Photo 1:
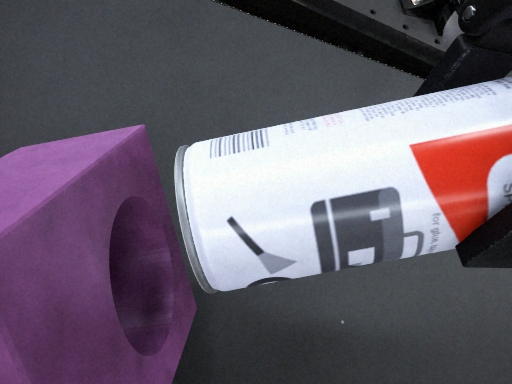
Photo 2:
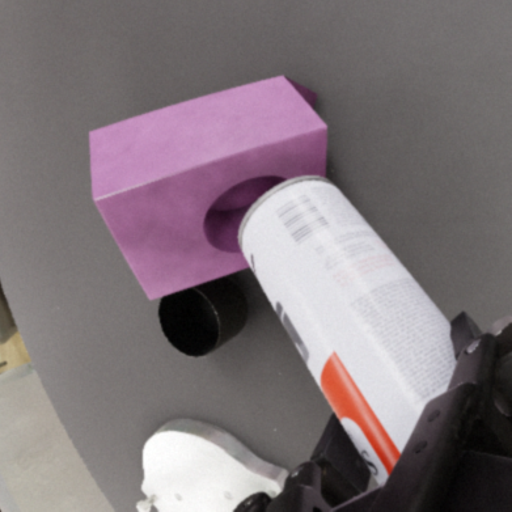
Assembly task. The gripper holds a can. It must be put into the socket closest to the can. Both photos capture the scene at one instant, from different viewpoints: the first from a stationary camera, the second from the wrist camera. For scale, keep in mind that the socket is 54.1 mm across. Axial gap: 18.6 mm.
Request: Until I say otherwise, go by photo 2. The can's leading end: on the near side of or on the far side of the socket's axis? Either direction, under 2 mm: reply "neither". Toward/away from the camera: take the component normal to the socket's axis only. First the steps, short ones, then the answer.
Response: Photo 2: leading end at [289, 220], socket at [254, 217]
Photo 1: leading end at [196, 219], socket at [146, 273]
Let g be the gap along the axis, d the offset away from photo 2's camera, and s the offset to the right in photo 2
s ≈ 14.4 mm
In photo 2 it looks 8.2 mm out along the axis: 0.77 g + 0.64 d - 0.03 s = 8.2
In photo 1 it looks -16.3 mm across the axis (down is positive): 0.75 d - 0.66 s = -16.3
Solving: g = 18.7 mm, d = -9.1 mm
Answer: near side
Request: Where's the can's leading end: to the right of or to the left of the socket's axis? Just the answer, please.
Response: right
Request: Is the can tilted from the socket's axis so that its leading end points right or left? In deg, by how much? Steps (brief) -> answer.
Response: Leading end at [289, 220]
50 mm back along its center line: [347, 303]
If it were straight, that would be at [338, 308]
The difference has a component of 10.0 px right
At about 2.54 px/mm, that's 10.0 / 2.54 = 3.9 mm
Its rear end leans asin(3.9 / 50) = 4° that way, so its leading end points left
Answer: 4° left
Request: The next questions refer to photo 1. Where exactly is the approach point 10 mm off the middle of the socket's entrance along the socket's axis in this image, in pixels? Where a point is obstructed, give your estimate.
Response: [174, 269]
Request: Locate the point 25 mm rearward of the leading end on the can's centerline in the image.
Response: [266, 205]
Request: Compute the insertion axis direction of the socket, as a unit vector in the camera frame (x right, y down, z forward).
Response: [-0.98, 0.16, 0.15]
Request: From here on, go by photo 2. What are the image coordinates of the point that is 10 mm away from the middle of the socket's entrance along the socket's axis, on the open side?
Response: [261, 231]
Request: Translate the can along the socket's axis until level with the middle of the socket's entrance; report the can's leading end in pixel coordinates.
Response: [274, 193]
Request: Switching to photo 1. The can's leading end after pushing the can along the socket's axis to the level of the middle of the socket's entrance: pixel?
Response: [146, 227]
